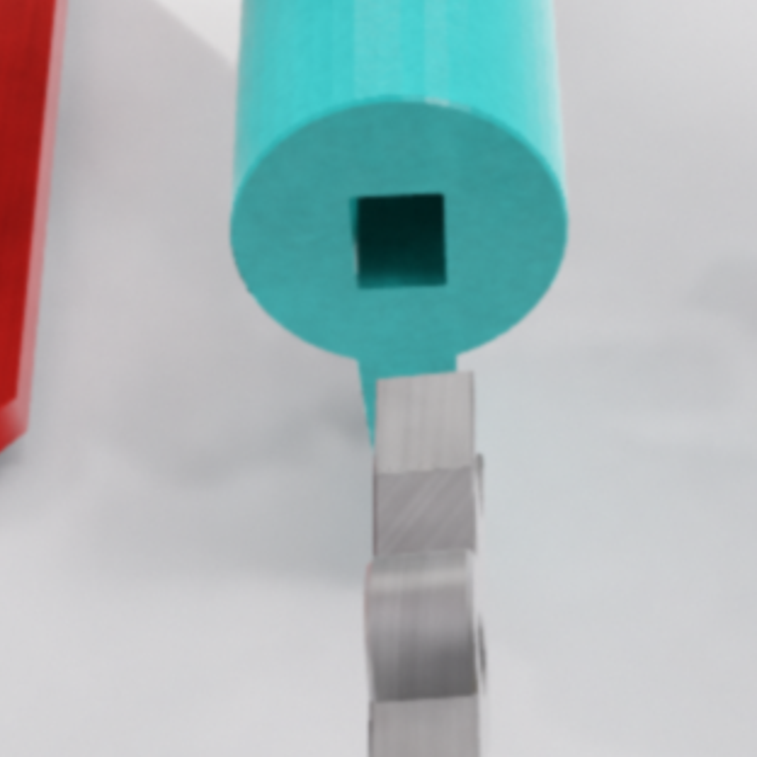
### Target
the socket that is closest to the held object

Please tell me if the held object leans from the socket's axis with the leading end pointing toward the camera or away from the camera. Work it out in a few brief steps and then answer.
If it were straight, the held object would be seen about 47° from end-on
It's seen about 41° from end-on
Its rear end leans 47 - 41 = 6° toward the camera, so its leading end points away from the camera
=> Away
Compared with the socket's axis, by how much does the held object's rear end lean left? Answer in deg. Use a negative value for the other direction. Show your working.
Leading end at (431, 421)
30 mm back along its center line: (429, 633)
If it were straight, that would be at (436, 653)
The difference has a component of 6.1 px left
At about 10.32 px/mm, that's 6.1 / 10.32 = 0.6 mm
Its rear end leans asin(0.6 / 30) = 1° that way, so its leading end points right
=> 1
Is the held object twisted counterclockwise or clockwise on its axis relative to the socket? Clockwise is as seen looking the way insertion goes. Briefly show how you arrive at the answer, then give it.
Across its leading end, its midline runs from (384, 425) to (478, 417)
Matched to the socket, that would run from (383, 423) to (478, 420)
So it's rolled about 4° counterclockwise
=> Counterclockwise
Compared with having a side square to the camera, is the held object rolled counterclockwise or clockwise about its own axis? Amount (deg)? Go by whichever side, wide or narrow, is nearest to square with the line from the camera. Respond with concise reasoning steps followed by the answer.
Across its leading end, its midline runs from (384, 425) to (478, 417)
Square to the camera, that would run from (383, 421) to (478, 421)
So it's rolled about 7° counterclockwise
=> 7° counterclockwise
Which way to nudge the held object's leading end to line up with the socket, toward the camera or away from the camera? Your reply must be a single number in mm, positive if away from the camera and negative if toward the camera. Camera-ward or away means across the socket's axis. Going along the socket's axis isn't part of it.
9.7
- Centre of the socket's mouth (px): (399, 242)
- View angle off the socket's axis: 42°
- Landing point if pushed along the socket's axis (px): (426, 175)
